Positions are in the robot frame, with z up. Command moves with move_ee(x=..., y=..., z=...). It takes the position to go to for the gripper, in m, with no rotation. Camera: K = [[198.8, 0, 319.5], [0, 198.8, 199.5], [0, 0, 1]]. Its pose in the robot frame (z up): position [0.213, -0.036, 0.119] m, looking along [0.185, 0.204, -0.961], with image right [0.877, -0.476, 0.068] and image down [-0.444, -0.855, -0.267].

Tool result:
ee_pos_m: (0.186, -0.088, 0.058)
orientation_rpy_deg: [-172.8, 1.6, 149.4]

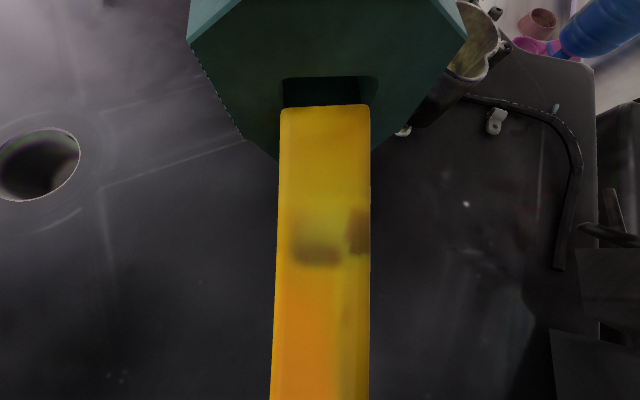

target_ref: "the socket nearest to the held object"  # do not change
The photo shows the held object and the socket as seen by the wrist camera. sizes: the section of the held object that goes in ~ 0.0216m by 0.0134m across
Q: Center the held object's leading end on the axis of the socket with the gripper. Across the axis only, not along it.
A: move_ee(x=0.186, y=-0.088, z=0.060)

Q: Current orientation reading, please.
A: [-172.8, 1.6, 149.4]
